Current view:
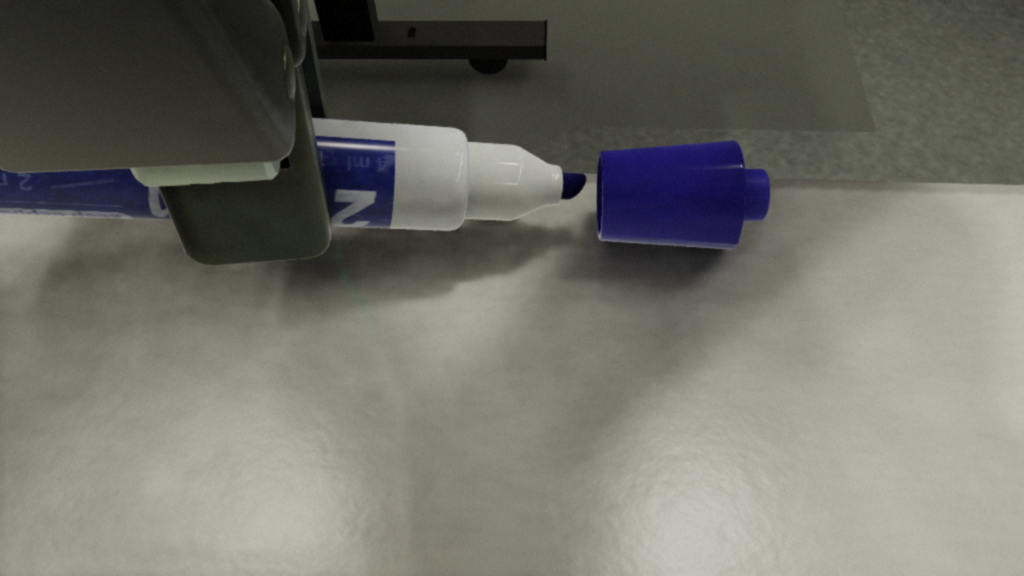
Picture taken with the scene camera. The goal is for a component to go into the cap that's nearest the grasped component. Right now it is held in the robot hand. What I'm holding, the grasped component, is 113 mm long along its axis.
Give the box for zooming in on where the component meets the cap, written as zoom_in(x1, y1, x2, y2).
zoom_in(440, 50, 670, 280)
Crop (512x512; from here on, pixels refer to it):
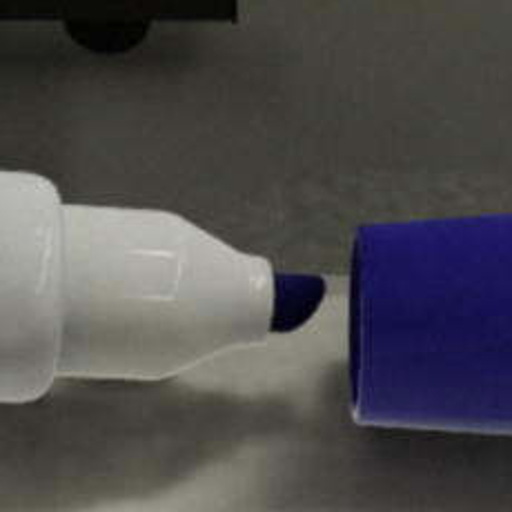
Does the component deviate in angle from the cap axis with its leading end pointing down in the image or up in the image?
down
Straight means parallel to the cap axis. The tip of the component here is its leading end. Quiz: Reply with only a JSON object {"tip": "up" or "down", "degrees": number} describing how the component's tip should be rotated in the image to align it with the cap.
{"tip": "up", "degrees": 3}
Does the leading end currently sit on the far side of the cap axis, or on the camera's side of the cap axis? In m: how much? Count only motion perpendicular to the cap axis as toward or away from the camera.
Can't tell exactly from this view: somewhere between 0.008 m to the camera's side and 0.003 m to the far side. I'd look again from closer, or from another side.
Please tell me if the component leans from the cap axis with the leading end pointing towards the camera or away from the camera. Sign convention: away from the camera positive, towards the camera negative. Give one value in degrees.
15
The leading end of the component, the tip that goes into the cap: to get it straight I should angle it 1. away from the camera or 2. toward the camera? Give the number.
2
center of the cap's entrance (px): x=355, y=325
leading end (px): x=322, y=293
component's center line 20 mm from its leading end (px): x=72, y=279
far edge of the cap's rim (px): x=349, y=324
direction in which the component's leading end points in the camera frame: [0.98, 0.02, 0.22]
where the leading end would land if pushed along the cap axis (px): x=354, y=293
